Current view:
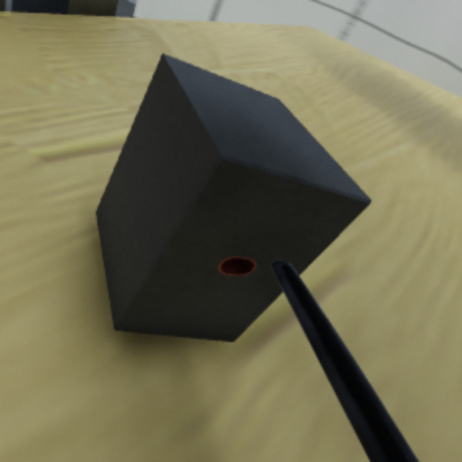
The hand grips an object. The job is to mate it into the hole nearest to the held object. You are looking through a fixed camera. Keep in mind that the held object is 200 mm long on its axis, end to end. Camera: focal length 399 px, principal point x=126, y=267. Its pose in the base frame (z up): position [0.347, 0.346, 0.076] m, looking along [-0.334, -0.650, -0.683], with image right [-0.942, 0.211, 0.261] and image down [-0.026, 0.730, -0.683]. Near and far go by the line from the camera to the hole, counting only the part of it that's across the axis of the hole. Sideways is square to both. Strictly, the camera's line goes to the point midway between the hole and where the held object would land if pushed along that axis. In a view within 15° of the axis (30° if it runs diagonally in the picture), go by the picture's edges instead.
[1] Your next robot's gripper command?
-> Swing the object's rear end 3 degrees further from the camera, pivoting on its leading end. Shift the object 7 mm to the left and 3 mm further from the camera. Then guide it straight in.
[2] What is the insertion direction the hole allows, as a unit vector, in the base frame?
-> [-0.06, -1.00, 0.00]
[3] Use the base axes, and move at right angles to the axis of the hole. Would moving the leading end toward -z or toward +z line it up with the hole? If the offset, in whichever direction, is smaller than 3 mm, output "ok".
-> -z
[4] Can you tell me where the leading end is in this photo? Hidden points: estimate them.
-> x=279, y=262
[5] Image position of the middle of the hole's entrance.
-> x=237, y=266
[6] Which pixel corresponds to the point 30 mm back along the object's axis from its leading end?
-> x=371, y=425
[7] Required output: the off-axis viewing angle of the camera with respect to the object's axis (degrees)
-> 51 degrees
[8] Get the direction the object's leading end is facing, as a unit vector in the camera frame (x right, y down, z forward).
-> [-0.12, -0.70, 0.71]
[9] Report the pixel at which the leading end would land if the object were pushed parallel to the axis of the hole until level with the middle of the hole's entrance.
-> x=267, y=240
